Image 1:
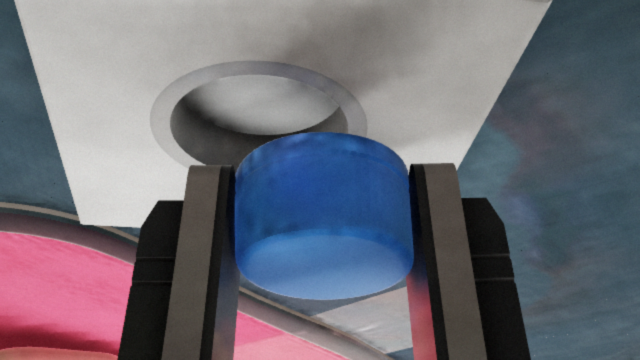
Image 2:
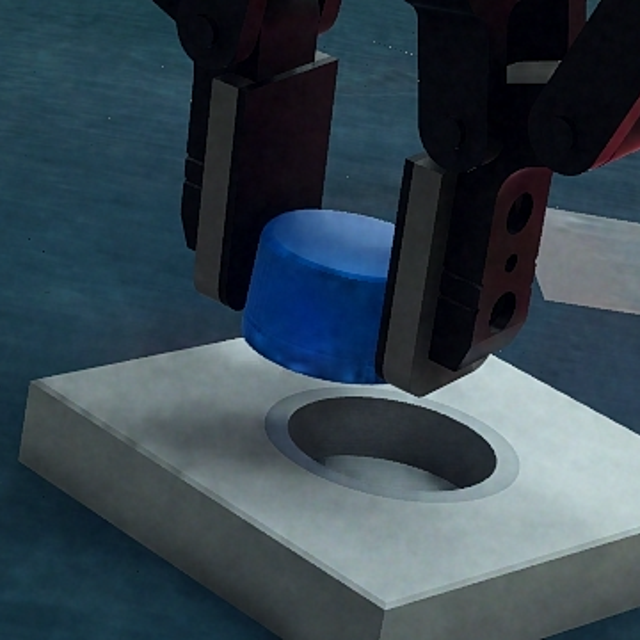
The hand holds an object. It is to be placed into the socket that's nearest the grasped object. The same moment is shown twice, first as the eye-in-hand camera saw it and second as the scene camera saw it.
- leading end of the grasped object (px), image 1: (322, 178)
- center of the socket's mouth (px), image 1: (260, 131)
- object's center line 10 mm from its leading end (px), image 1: (322, 230)
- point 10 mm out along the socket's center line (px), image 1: (258, 177)
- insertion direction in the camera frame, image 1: [-0.01, -0.86, 0.52]
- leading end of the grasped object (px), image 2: (335, 346)
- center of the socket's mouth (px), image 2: (392, 442)
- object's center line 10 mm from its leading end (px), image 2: (347, 287)
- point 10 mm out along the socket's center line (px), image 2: (404, 383)
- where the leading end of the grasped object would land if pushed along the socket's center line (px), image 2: (321, 419)
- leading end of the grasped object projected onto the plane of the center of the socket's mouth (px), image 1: (321, 119)
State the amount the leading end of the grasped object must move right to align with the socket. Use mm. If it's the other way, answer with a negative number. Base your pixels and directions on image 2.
11.4
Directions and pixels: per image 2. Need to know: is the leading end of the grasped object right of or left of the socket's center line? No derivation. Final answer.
left
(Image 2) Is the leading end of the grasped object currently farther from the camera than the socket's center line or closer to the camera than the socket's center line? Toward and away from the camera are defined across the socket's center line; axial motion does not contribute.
farther
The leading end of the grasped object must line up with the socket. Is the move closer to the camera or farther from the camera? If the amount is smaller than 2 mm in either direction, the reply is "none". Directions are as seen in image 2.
closer
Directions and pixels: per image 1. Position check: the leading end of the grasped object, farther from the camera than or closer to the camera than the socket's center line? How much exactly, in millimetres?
3.9 mm closer
